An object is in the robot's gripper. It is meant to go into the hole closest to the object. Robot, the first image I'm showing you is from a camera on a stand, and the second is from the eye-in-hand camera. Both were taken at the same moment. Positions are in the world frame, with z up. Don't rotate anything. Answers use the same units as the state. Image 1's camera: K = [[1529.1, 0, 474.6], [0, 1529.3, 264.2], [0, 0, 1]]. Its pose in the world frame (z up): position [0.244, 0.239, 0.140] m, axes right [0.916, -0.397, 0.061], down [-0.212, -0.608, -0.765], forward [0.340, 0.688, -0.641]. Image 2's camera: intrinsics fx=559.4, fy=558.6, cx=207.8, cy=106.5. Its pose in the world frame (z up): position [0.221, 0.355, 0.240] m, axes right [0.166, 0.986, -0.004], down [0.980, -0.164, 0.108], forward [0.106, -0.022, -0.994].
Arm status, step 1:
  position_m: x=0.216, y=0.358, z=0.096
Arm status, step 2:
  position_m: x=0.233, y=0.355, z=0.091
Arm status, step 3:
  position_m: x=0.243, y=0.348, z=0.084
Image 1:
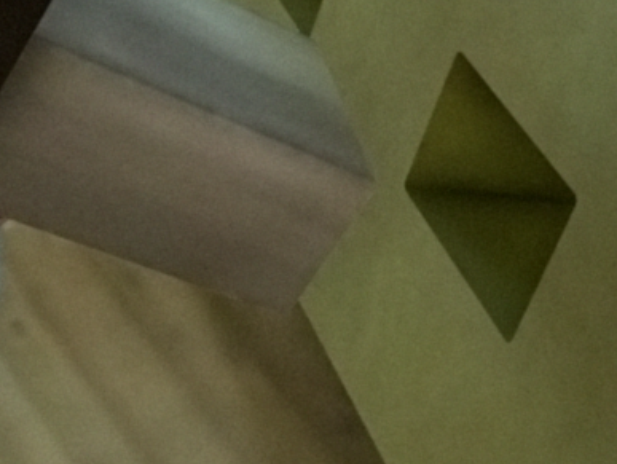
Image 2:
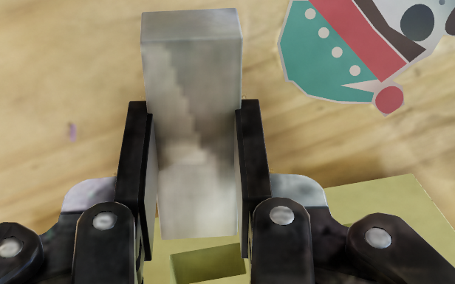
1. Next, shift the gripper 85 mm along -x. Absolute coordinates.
x=0.158, y=0.348, z=0.084
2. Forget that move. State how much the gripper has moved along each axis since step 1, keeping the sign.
x=0.027, y=-0.010, z=-0.012
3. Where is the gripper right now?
x=0.243, y=0.348, z=0.084
